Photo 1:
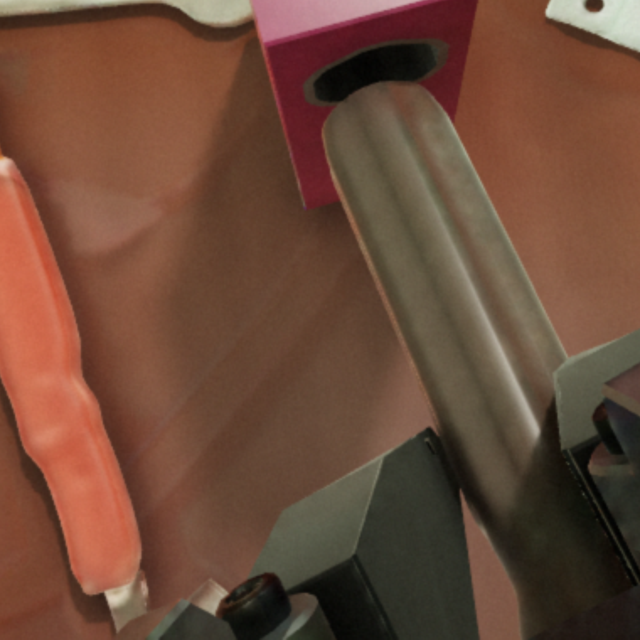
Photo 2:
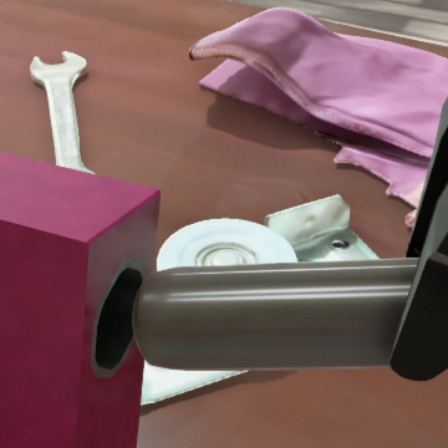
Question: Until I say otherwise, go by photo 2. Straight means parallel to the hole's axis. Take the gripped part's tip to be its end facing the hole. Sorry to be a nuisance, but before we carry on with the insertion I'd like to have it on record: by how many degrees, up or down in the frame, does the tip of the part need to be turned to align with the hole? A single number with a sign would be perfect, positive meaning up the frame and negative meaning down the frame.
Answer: +16.3°

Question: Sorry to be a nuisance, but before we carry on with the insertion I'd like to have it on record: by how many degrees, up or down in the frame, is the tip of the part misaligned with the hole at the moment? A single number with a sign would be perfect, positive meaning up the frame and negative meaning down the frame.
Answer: -16.3°

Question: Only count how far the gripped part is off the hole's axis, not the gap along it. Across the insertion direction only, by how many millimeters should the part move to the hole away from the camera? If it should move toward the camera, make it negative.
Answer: +4 mm

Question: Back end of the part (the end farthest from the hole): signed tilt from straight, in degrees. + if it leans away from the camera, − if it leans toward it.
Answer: -4.3°

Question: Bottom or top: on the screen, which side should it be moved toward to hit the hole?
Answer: bottom

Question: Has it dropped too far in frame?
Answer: No
